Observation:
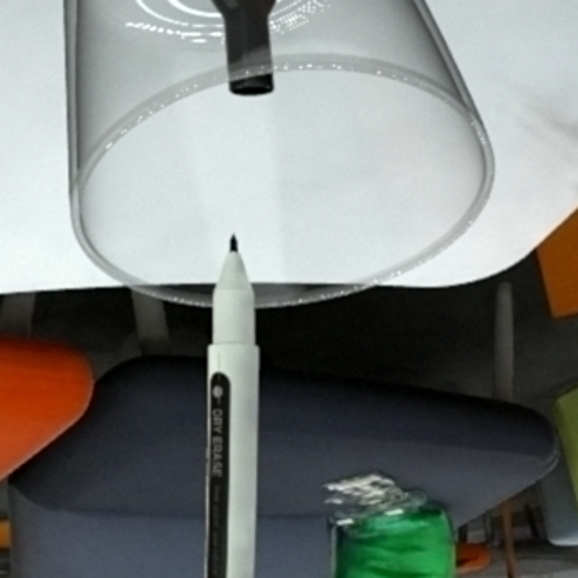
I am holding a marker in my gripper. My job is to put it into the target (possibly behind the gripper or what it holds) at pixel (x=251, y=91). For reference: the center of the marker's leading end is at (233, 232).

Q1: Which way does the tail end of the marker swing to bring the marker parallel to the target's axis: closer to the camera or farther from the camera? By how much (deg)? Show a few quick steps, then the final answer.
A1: If it were straight, the marker would be seen about 86° from end-on
It's seen about 73° from end-on
Its tail end leans 86 - 73 = 13° closer to the camera, so its leading end points farther from the camera
Answer: 13° farther
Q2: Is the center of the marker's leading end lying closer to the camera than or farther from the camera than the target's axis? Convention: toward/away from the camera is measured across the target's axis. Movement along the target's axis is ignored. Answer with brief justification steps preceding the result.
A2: Leading end at (233, 232), target at (251, 91)
Gap along the axis ≈ 33.8 mm
Pushed straight in, it lands at (222, 85)
Its miss has a component of 6.7 px closer to the camera
Scale that way ≈ 1.1 px/mm
Offset = 6.7 / 1.1 = 6.1 mm
Answer: closer
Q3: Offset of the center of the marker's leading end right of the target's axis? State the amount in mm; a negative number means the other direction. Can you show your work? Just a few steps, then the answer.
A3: Leading end at (233, 232), target at (251, 91)
Gap along the axis ≈ 33.8 mm
Pushed straight in, it lands at (222, 85)
Its miss has a component of 28.6 px left
Scale that way ≈ 4.53 px/mm
Offset = 28.6 / 4.53 = 6.3 mm
Answer: -6.3
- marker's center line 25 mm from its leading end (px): (233, 343)
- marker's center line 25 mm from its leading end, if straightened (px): (239, 343)
